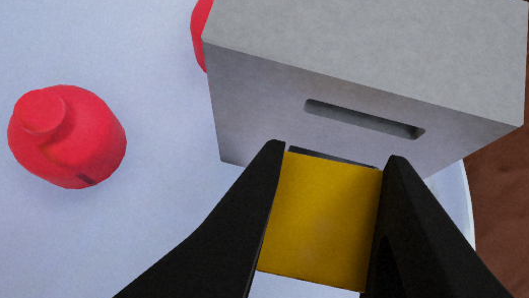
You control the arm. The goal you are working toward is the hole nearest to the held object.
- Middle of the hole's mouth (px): [363, 120]
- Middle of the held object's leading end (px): [332, 162]
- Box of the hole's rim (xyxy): [302, 97, 428, 140]
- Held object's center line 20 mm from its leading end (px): [312, 265]
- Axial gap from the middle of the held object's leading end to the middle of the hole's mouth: 10.2 mm
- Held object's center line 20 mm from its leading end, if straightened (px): [310, 265]
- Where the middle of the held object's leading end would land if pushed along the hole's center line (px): [342, 115]
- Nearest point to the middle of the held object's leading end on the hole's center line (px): [354, 166]

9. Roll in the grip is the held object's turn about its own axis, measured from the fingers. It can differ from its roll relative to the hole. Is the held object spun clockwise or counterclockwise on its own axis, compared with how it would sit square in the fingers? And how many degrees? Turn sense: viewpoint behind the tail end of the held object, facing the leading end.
Counterclockwise, 7 degrees

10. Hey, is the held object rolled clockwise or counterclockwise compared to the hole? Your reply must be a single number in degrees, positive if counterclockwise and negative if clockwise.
+7

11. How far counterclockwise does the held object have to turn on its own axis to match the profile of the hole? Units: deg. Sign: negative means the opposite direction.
-7

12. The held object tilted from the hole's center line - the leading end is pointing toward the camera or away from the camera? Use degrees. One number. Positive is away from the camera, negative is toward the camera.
-4

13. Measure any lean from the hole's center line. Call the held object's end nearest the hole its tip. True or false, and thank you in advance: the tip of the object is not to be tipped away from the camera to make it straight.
False
